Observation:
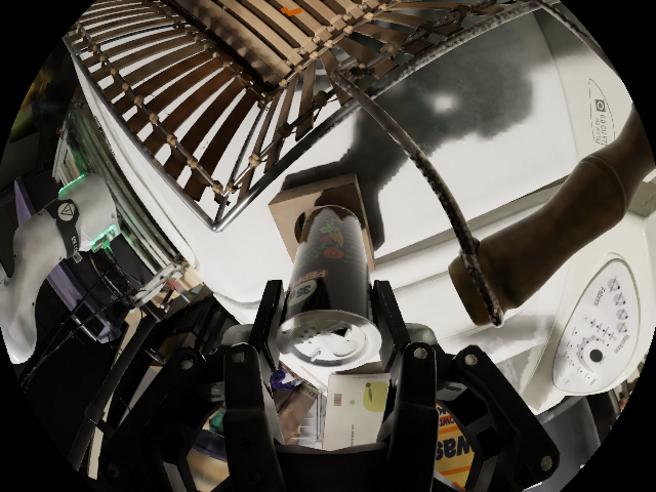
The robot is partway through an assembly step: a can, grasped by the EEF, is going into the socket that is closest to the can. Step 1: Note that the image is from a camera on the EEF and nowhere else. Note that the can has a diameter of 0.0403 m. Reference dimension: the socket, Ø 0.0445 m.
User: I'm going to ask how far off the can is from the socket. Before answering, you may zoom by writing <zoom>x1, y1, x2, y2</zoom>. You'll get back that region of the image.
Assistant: <zoom>150, 120, 450, 420</zoom>
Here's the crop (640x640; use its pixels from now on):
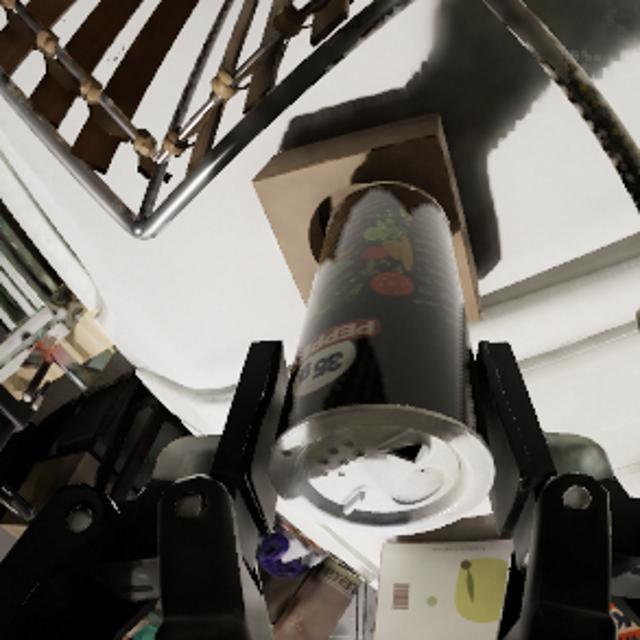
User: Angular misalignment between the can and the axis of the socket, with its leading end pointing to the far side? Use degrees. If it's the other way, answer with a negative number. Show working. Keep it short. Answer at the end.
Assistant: Leading end at (388, 239)
50 mm back along its center line: (385, 336)
If it were straight, that would be at (368, 340)
The difference has a component of 7.2 px to the near side
At about 3.14 px/mm, that's 7.2 / 3.14 = 2.3 mm
Its rear end leans asin(2.3 / 50) = 3° that way, so its leading end points to the far side
Answer: 3
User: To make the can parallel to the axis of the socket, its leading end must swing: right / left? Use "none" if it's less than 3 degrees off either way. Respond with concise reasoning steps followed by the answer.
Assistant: Leading end at (388, 239)
50 mm back along its center line: (385, 336)
If it were straight, that would be at (368, 340)
The difference has a component of 15.6 px right
At about 4.18 px/mm, that's 15.6 / 4.18 = 3.7 mm
Its rear end leans asin(3.7 / 50) = 4° that way, so its leading end points left
Answer: right
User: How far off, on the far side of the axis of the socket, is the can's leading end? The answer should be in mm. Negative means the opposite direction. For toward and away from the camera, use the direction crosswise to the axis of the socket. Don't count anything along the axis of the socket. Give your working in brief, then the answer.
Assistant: Leading end at (388, 239), socket at (369, 241)
Gap along the axis ≈ 11.7 mm
Pushed straight in, it lands at (391, 222)
Its miss has a component of 23.7 px to the near side
Scale that way ≈ 2.51 px/mm
Offset = 23.7 / 2.51 = 9.4 mm
Answer: -9.4
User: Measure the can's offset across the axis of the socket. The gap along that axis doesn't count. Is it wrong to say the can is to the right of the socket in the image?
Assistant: No
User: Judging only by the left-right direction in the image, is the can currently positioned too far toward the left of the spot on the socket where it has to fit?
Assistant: No
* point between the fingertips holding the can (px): (380, 364)
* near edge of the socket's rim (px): (382, 185)
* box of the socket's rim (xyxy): [308, 183, 432, 293]
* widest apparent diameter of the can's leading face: 124 px
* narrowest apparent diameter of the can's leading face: 110 px
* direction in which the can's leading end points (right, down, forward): [0.03, -0.51, 0.86]
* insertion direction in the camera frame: [0.11, -0.54, 0.84]
